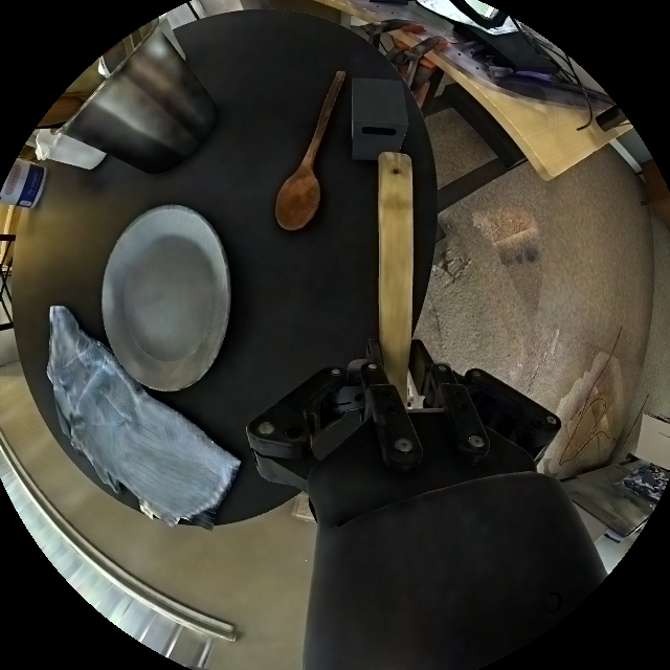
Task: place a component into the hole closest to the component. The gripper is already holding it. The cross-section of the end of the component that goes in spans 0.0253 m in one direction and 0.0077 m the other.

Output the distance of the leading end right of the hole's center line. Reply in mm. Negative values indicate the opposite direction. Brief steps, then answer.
Leading end at (394, 154), hole at (378, 131)
Gap along the axis ≈ 28.6 mm
Pushed straight in, it lands at (392, 126)
Its miss has a component of 13.9 px right
Scale that way ≈ 1.25 px/mm
Offset = 13.9 / 1.25 = 11.1 mm
So: 11.1
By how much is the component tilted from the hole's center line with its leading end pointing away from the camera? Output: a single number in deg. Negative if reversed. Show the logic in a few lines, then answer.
If it were straight, the component would be seen about 57° from end-on
It's seen about 53° from end-on
Its back end leans 57 - 53 = 4° toward the camera, so its leading end points away from the camera
So: 4
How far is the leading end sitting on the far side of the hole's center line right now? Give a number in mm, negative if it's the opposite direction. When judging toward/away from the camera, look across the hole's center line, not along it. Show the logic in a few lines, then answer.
Leading end at (394, 154), hole at (378, 131)
Gap along the axis ≈ 28.6 mm
Pushed straight in, it lands at (392, 126)
Its miss has a component of 4.1 px toward the camera
Scale that way ≈ 0.71 px/mm
Offset = 4.1 / 0.71 = 5.8 mm
So: -5.8
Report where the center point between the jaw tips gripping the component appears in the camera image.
(392, 352)
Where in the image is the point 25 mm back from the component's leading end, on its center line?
(396, 180)
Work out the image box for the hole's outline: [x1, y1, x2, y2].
[361, 126, 396, 135]
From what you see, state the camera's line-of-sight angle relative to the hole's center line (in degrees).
51
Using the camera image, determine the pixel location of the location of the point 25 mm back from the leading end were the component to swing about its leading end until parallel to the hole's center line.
(396, 181)
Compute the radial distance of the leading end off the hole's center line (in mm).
12.5
